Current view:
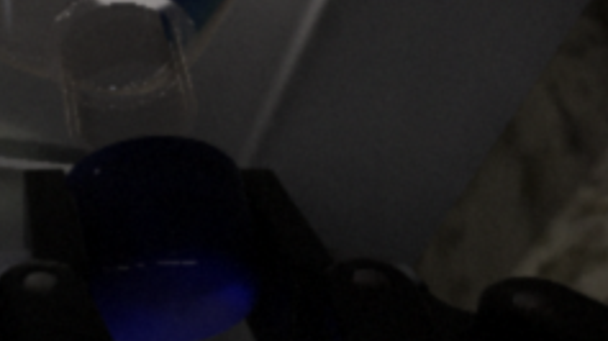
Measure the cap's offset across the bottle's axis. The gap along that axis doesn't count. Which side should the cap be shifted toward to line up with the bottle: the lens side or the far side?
the far side
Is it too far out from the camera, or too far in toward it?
Too far in toward the camera, 1.9 mm.
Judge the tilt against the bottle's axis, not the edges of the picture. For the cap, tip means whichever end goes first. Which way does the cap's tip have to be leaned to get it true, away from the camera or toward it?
Away
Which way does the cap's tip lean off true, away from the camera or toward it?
Toward
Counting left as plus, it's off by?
-0.8 mm
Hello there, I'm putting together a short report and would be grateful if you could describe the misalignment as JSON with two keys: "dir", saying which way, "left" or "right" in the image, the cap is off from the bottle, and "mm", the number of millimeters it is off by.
{"dir": "right", "mm": 0.8}
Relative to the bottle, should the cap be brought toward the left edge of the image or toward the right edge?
It should be brought toward the left edge.
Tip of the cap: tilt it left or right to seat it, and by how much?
Left by 2.5°
